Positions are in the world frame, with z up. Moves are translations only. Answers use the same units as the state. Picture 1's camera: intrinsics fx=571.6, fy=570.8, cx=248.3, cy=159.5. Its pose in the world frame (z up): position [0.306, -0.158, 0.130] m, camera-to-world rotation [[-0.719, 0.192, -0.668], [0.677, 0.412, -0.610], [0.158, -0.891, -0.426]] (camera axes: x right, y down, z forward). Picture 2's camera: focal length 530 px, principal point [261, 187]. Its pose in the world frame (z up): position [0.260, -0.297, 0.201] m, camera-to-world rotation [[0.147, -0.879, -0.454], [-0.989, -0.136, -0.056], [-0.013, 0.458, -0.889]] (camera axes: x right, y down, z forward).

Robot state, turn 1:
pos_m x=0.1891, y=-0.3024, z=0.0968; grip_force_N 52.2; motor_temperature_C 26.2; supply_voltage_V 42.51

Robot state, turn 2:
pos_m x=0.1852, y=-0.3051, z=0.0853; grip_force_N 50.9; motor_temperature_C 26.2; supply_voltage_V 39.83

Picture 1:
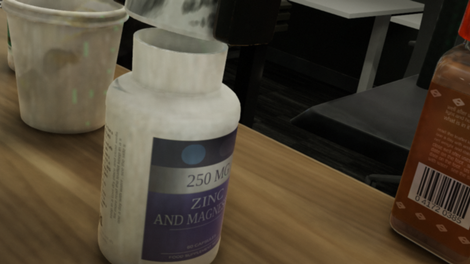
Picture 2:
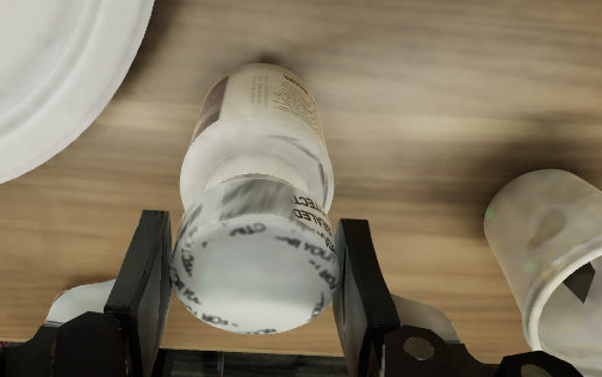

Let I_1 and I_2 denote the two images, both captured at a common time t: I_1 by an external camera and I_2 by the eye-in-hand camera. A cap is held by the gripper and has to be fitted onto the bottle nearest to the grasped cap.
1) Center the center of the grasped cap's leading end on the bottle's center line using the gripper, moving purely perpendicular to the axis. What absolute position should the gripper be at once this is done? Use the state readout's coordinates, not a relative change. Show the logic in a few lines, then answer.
Now at x=0.1852, y=-0.3051, z=0.0853
Move by x=0.0002, y=0.0002, z=0.0000
x: 0.1852 + 0.0002 = 0.1854
y: -0.3051 + 0.0002 = -0.3049
z: 0.0853 + 0.0000 = 0.0853
Final answer: x=0.1854, y=-0.3049, z=0.0853

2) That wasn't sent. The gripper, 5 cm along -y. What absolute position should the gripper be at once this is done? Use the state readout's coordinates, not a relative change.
x=0.1852, y=-0.3551, z=0.0853
